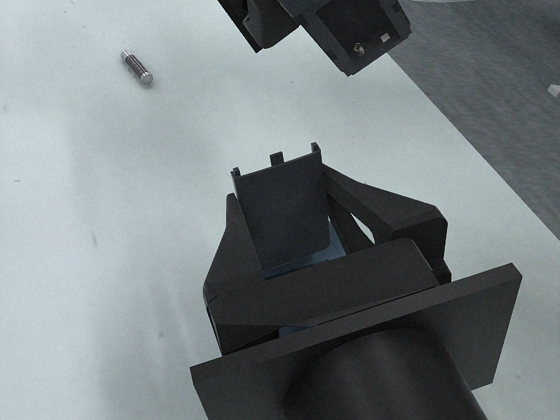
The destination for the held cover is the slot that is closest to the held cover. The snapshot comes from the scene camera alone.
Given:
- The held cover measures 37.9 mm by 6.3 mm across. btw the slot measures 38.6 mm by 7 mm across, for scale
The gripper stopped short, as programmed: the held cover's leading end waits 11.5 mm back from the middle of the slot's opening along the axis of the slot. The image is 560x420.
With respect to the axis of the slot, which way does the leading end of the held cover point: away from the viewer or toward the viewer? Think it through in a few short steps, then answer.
If it were straight, the held cover would be seen about 33° from end-on
It's seen about 43° from end-on
Its rear end leans 43 - 33 = 10° away from the viewer, so its leading end points toward the viewer
Final answer: toward

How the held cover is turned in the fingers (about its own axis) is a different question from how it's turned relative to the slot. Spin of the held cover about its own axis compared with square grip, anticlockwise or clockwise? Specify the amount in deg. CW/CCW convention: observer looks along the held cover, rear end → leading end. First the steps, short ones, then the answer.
Across its leading end, its midline runs from (258, 270) to (328, 245)
Square in the fingers, that would run from (257, 269) to (328, 246)
So it's rolled about 2° anticlockwise
Final answer: 2 degrees anticlockwise

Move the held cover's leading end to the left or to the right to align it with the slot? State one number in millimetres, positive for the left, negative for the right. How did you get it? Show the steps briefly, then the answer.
Leading end at (293, 257), slot at (293, 275)
Gap along the axis ≈ 11.5 mm
Pushed straight in, it lands at (292, 270)
Its miss has a component of 1.0 px to the left
Scale that way ≈ 2.06 px/mm
Offset = 1.0 / 2.06 = 0.5 mm
Final answer: -0.5

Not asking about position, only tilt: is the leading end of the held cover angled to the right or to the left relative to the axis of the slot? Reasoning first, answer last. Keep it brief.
Leading end at (293, 257)
50 mm back along its center line: (279, 175)
If it were straight, that would be at (297, 190)
The difference has a component of 19.1 px to the left
At about 2.44 px/mm, that's 19.1 / 2.44 = 7.8 mm
Its rear end leans asin(7.8 / 50) = 9° that way, so its leading end points to the right
Final answer: right

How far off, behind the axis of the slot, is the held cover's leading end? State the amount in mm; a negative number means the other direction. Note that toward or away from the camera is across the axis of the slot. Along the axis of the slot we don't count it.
3.0

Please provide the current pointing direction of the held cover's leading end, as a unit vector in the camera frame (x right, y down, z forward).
[0.14, 0.73, 0.67]

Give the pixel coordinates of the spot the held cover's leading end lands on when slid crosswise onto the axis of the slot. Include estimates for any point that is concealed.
(294, 263)
